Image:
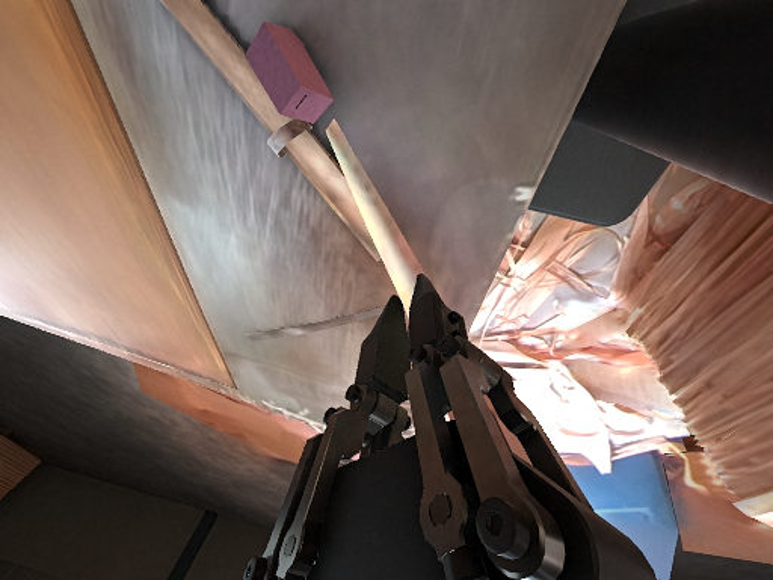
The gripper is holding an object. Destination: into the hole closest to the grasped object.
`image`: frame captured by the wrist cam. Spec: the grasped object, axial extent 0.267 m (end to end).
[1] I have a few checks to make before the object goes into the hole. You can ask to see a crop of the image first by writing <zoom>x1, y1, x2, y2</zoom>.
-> <zoom>220, 60, 380, 220</zoom>
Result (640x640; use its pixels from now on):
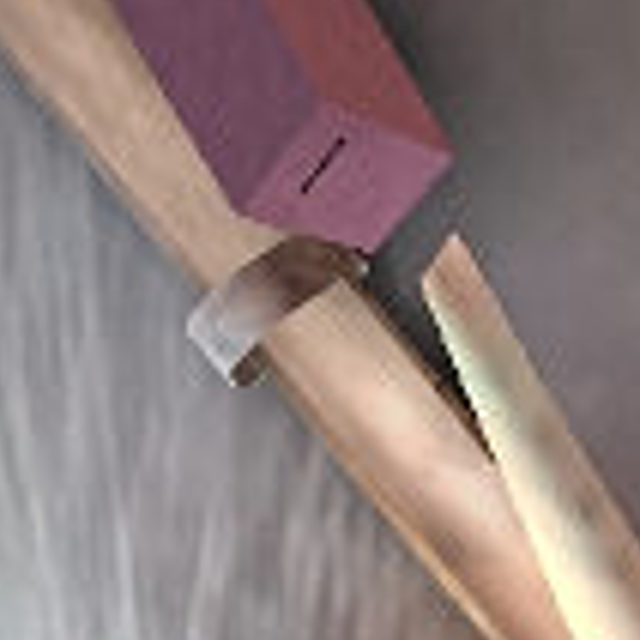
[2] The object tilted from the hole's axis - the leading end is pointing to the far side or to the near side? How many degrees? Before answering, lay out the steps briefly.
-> If it were straight, the object would be seen about 63° from end-on
It's seen about 33° from end-on
Its rear end leans 63 - 33 = 30° to the near side, so its leading end points to the far side
So: 30° to the far side
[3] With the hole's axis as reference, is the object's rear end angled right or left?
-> left
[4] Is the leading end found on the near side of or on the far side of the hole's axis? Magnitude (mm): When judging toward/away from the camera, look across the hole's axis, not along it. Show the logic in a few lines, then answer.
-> Leading end at [437, 257], hole at [320, 167]
Gap along the axis ≈ 23.6 mm
Pushed straight in, it lands at [376, 151]
Its miss has a component of 17.6 px to the far side
Scale that way ≈ 3.31 px/mm
Offset = 17.6 / 3.31 = 5.3 mm
So: 5.3 mm to the far side
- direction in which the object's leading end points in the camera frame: [-0.37, -0.82, 0.44]
